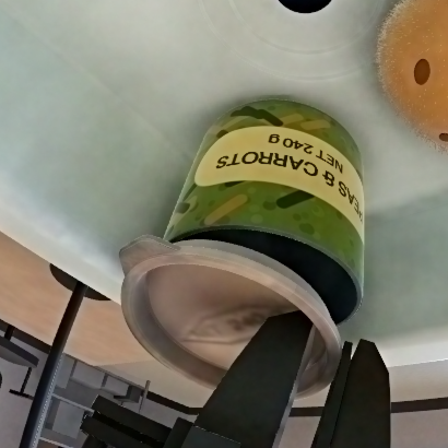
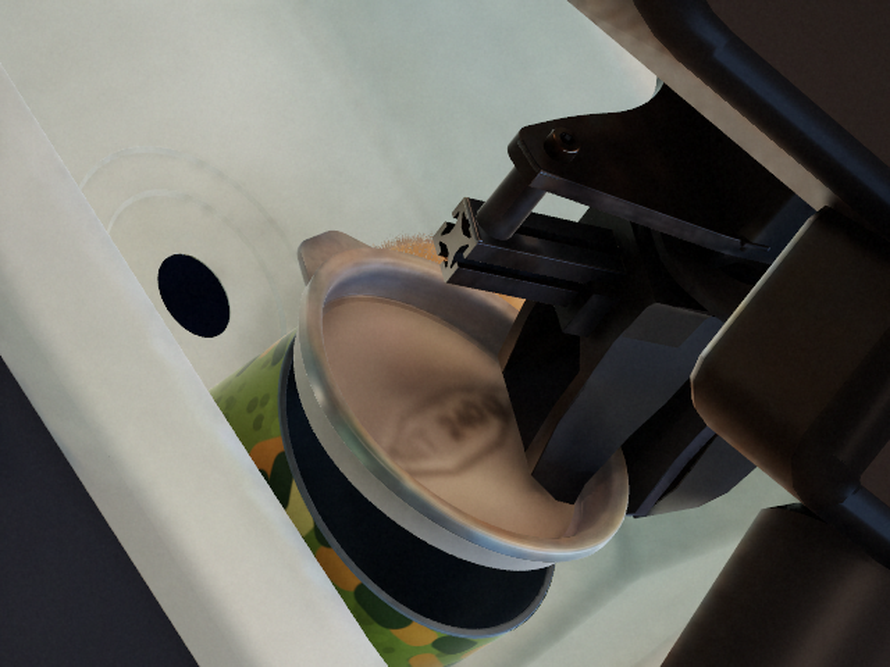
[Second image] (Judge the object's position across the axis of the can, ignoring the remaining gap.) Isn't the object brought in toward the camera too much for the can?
Yes

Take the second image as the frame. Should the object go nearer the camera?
No

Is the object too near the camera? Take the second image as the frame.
Yes

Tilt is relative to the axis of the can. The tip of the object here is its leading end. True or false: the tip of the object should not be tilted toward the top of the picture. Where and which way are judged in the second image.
False

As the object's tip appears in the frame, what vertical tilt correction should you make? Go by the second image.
Tip tilted up

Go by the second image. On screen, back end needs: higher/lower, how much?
Lower, 13°

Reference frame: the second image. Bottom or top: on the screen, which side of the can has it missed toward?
top

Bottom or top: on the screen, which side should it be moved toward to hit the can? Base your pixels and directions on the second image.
bottom
